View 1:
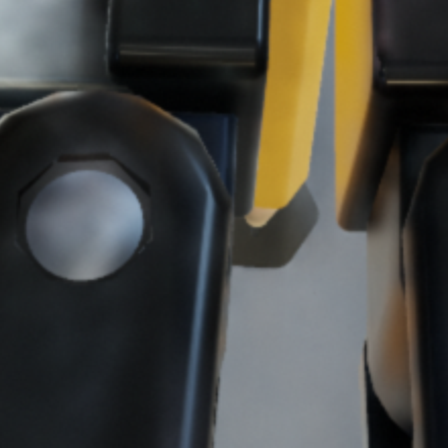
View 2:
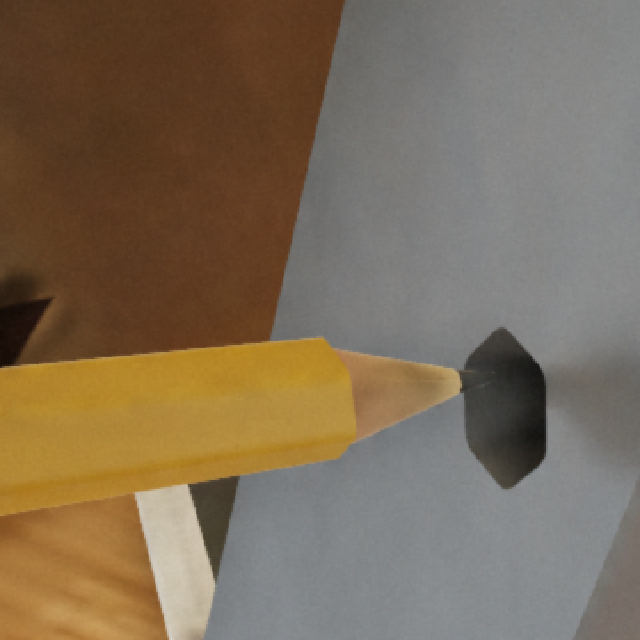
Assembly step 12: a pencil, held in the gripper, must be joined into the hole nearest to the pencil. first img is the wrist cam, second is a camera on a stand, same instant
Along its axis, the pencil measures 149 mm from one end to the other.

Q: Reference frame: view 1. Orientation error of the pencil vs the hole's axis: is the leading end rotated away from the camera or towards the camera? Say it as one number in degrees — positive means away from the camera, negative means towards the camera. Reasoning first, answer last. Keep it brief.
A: Leading end at (255, 234)
30 mm back along its center line: (272, 55)
If it were straight, that would be at (270, 80)
The difference has a component of 25.2 px away from the camera
At about 11.31 px/mm, that's 25.2 / 11.31 = 2.2 mm
Its rear end leans asin(2.2 / 30) = 4° that way, so its leading end points towards the camera
Answer: -4
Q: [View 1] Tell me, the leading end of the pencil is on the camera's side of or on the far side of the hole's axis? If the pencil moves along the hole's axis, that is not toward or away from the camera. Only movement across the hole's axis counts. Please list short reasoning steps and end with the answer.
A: View 1: leading end at (255, 234), hole at (255, 210)
View 2: leading end at (495, 376), hole at (503, 409)
Let g be the gap along the axis, d the offset away from view 1's camera, and s the offset to the right in view 1
s ≈ 0.2 mm
In view 1 it looks -2.1 mm out along the axis: 0.41 g + 0.91 d = -2.1
In view 2 it looks 0.3 mm out along the axis: 0.85 g + 0.33 d + 0.4 s = 0.3
Solving: g = 1.4 mm, d = -2.9 mm
Answer: Camera's side
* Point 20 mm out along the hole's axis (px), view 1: (264, 112)
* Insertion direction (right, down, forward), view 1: [-0.13, 0.57, 0.81]
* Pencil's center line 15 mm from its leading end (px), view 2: (277, 404)
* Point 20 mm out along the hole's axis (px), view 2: (211, 435)
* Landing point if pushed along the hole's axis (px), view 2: (512, 375)
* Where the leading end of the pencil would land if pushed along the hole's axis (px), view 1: (254, 240)
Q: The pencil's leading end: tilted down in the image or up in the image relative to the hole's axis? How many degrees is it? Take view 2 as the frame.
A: 3° up
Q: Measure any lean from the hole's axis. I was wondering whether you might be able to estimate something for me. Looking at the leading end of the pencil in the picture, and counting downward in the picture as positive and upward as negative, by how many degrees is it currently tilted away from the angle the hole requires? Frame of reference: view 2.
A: -3°
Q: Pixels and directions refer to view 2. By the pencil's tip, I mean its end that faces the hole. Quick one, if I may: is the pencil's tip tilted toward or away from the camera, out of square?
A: Toward
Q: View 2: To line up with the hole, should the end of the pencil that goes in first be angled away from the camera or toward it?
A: away
